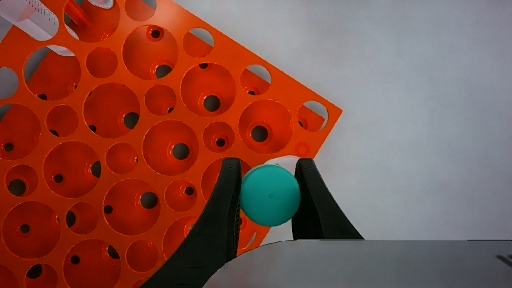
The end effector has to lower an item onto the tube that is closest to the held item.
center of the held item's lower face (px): (268,194)
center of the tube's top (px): (290,176)
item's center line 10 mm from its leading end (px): (270,195)
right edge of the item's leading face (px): (298,194)
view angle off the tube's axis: 8°
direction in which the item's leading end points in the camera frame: [-0.04, 0.06, 1.00]
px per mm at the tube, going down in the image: 2.6
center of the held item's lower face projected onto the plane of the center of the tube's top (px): (264,191)
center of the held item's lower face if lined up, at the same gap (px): (297,177)
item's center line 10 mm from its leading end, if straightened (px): (270,196)
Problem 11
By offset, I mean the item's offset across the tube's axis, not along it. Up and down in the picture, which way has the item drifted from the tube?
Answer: Down
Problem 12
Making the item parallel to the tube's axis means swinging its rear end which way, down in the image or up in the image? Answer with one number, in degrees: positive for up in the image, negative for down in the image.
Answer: 0
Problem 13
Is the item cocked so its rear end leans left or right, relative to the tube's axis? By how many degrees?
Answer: left, 1°
